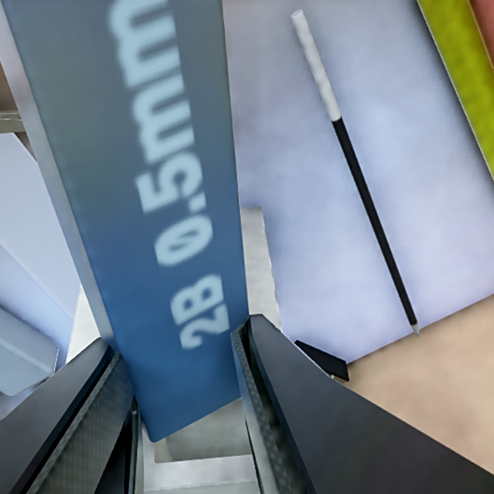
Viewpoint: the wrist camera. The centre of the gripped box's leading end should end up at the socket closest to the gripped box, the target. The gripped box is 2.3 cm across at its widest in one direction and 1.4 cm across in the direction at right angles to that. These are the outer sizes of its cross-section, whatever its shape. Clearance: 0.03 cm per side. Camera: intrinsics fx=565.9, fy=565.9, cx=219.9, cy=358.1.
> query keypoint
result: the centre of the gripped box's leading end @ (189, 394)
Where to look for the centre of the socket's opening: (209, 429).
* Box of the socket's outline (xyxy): [154, 397, 266, 463]
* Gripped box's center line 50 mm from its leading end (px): (135, 157)
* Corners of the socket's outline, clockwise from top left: (156, 408), (260, 397), (266, 452), (154, 463)
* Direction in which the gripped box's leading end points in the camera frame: [0.10, 0.67, 0.73]
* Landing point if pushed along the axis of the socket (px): (198, 435)
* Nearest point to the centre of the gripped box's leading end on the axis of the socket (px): (200, 388)
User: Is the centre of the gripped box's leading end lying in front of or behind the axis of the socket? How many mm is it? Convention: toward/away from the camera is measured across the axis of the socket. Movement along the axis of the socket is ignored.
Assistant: In front, 1 mm
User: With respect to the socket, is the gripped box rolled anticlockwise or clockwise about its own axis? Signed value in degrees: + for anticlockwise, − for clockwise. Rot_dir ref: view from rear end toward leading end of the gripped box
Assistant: 27.9
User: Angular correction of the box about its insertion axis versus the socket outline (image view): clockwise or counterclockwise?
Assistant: clockwise
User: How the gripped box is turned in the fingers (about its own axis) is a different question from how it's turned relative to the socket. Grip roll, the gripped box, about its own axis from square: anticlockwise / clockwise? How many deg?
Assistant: Anticlockwise, 26.8°
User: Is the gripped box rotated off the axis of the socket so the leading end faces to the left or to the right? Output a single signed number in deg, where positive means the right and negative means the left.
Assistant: -0.5
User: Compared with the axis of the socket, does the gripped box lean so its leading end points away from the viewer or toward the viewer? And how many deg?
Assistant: Toward, 0.3°
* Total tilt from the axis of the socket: 0.5°
